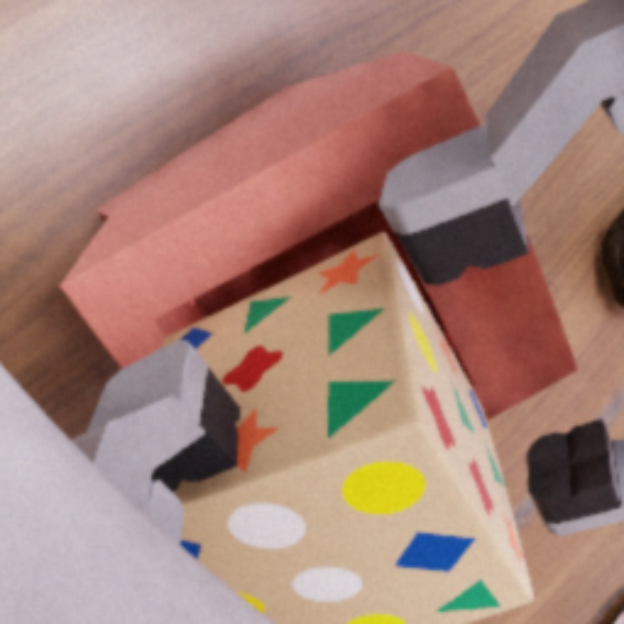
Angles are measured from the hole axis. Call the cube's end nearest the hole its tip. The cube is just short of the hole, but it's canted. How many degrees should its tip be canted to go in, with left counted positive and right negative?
+6°
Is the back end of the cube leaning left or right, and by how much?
Left, 6°
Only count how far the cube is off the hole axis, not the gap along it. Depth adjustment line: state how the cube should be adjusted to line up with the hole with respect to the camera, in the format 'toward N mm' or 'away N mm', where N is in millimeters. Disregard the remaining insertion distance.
toward 2 mm
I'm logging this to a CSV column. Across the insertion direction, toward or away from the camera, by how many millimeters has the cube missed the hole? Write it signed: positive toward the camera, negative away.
-2
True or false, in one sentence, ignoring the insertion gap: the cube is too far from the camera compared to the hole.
True, it is too far from the camera.
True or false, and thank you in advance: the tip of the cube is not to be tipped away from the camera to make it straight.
False
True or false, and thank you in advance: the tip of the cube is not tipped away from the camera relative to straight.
True
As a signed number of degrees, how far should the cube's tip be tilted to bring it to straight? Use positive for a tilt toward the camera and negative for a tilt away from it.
-4°
